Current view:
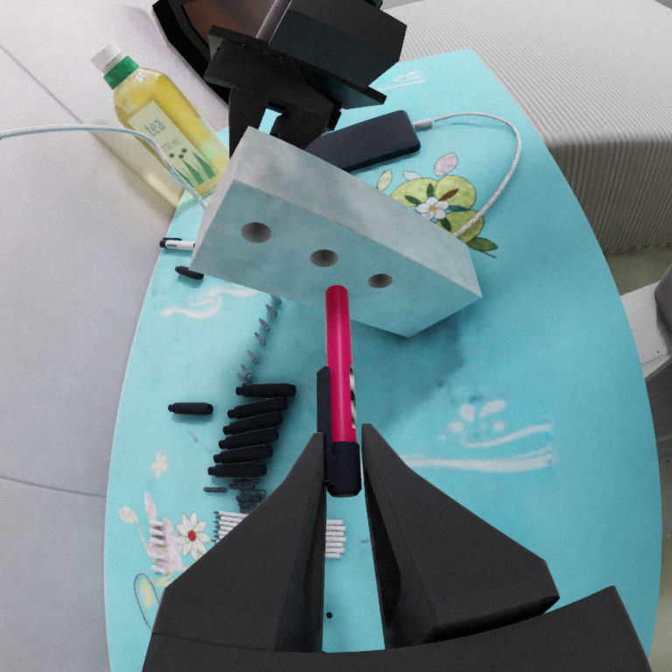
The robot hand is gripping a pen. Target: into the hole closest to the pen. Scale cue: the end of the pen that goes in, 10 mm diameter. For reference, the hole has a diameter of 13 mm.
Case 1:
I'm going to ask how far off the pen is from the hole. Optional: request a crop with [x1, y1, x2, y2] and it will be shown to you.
[260, 230, 440, 410]
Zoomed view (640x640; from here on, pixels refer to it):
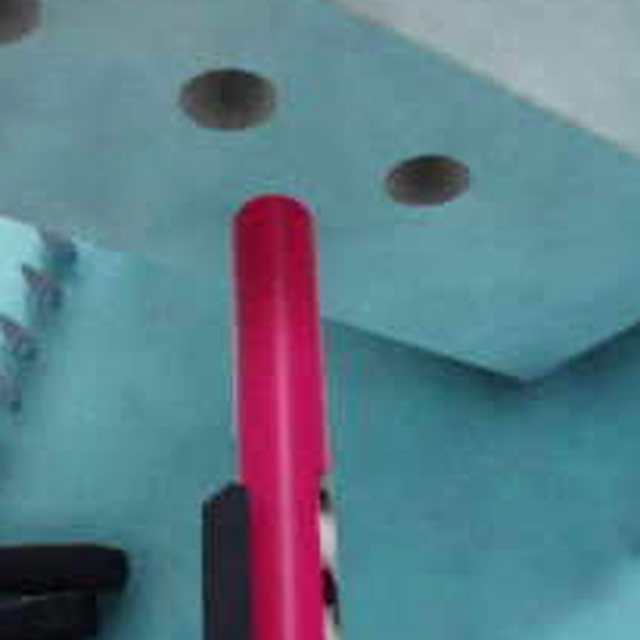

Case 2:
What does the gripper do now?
Swing the pen's rear end 8° further from the camera, pivoting on its leading end. Move the pen 5.1 mm to the left and 1.7 mm nearer to the camera. Then push it straight in.

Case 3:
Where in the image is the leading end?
(272, 219)

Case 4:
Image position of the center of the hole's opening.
(228, 100)

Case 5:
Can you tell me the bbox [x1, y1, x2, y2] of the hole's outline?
[178, 68, 277, 131]

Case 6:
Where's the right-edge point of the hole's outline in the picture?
(278, 99)

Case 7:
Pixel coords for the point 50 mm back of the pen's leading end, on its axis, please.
(287, 601)

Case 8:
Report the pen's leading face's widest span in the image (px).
81 px

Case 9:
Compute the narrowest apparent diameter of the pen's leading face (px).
53 px

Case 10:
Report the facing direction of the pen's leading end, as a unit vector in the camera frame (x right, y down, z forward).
[-0.03, -0.83, 0.56]

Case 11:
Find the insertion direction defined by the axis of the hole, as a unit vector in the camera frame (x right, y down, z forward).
[-0.03, -0.90, 0.44]

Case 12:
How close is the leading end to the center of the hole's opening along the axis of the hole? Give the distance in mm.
17.4 mm

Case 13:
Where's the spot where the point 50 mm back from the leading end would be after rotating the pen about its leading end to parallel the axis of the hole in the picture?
(287, 624)

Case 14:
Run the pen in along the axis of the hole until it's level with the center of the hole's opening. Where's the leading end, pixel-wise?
(268, 107)
